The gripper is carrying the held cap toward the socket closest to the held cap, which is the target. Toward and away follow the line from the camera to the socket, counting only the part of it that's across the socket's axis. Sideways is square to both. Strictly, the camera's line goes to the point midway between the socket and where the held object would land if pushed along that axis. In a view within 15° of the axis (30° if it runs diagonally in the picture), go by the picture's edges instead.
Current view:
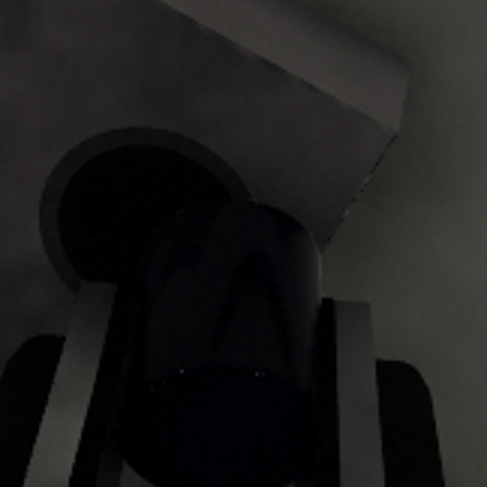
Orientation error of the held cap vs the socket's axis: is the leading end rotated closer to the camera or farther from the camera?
Closer
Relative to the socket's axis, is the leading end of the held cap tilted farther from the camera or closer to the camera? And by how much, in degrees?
Closer, 11.1°
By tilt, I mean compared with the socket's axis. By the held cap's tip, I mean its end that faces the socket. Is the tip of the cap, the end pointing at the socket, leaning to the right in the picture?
No
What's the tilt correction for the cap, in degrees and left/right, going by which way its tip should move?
13.6° right
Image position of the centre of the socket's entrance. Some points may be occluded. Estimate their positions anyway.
[149, 230]
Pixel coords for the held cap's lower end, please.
[232, 263]
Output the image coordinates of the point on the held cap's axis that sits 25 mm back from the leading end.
[222, 429]
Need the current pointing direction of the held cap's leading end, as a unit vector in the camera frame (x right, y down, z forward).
[-0.05, -0.56, 0.83]
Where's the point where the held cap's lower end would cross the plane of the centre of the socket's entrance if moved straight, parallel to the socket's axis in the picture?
[242, 237]
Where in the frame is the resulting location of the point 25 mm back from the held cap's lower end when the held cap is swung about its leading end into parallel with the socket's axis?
[186, 381]
